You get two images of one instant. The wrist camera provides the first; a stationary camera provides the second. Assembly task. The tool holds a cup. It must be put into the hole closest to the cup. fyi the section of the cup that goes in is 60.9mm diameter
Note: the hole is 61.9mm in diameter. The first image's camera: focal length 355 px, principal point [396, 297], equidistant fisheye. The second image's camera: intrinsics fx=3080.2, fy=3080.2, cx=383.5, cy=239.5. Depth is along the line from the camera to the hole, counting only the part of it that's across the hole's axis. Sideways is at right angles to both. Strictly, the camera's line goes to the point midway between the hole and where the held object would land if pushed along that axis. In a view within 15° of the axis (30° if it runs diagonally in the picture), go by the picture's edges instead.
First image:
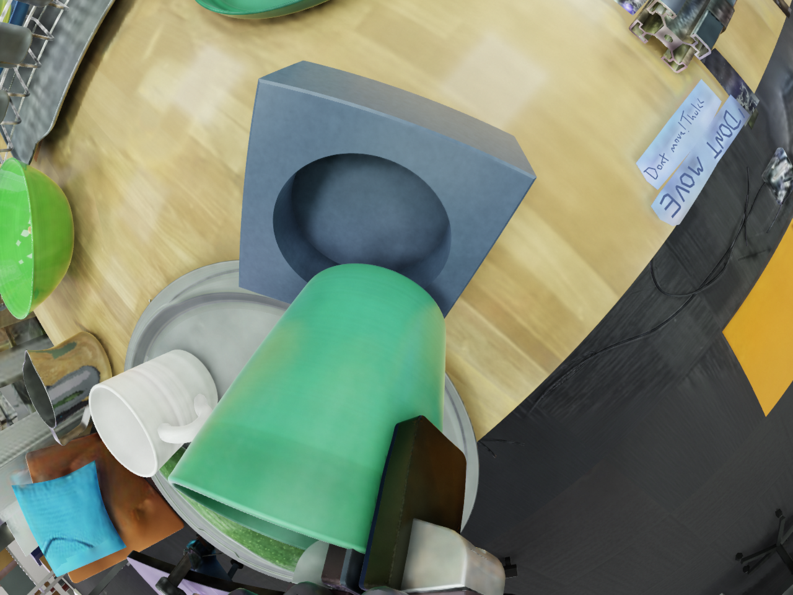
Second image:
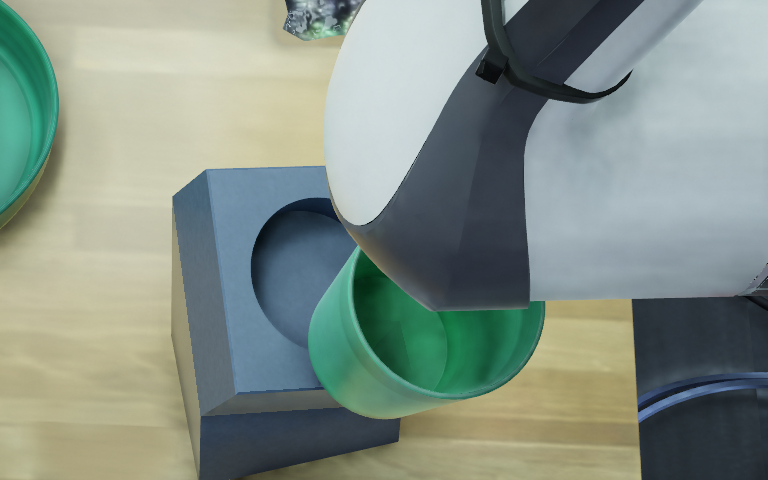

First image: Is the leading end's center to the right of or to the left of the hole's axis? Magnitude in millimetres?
11.9 mm right

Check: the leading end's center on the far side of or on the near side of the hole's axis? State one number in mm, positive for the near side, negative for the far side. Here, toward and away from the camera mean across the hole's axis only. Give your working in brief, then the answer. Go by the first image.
The first image: leading end at [372, 320], hole at [358, 239]
The second image: leading end at [379, 346], hole at [326, 275]
Let g be the gap along the axis, d the offset away from the first image's camera, and s the offset to the right in the first image
s ≈ 11.9 mm
In the first image it looks 28.0 mm out along the axis: 0.6 g + 0.8 d - 0.07 s = 28.0
In the second image it looks 2.0 mm out along the axis: 0.45 g - 0.34 d + 0.82 s = 2.0
Solving: g = 6.4 mm, d = 31.3 mm
Answer: -31.3

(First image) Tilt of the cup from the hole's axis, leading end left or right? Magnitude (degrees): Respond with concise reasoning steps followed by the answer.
Leading end at [372, 320]
50 mm back along its center line: [331, 436]
If it were straight, that would be at [348, 441]
The difference has a component of 18.0 px left
At about 3.29 px/mm, that's 18.0 / 3.29 = 5.5 mm
Its rear end leans asin(5.5 / 50) = 6° that way, so its leading end points right
Answer: 6 deg right
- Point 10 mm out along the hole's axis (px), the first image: [352, 257]
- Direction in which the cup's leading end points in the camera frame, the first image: [0.21, -0.67, 0.71]
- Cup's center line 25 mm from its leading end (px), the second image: [398, 332]
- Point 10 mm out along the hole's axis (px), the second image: [336, 268]
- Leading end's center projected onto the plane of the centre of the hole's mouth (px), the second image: [372, 349]
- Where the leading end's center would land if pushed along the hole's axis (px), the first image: [374, 308]
